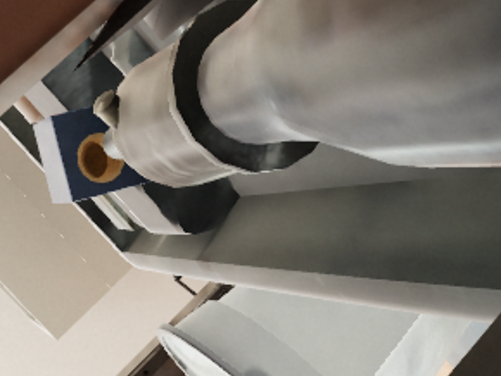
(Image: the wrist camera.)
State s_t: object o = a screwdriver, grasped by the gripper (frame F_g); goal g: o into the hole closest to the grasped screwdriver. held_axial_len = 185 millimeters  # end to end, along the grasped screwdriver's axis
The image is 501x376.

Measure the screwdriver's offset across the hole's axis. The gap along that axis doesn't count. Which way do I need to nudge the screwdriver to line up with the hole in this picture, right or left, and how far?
Left, 4 mm
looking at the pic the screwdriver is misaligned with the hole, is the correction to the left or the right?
to the left
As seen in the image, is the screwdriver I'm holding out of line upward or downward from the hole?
upward
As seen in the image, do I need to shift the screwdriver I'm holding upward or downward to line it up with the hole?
downward
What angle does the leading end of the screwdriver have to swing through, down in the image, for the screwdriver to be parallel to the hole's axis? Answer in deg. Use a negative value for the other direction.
-1
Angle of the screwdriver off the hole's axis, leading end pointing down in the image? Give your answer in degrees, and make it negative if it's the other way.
1
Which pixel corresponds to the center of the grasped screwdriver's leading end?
(118, 143)
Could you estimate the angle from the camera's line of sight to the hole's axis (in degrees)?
14°
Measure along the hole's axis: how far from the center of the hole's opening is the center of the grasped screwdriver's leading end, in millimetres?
Unclear when looking along the axis: about 0 to 14 mm. A side view would help.
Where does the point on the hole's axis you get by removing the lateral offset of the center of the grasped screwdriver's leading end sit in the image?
(101, 157)
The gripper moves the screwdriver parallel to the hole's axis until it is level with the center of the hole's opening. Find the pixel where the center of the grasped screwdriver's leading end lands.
(117, 143)
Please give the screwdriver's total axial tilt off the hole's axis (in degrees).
1°
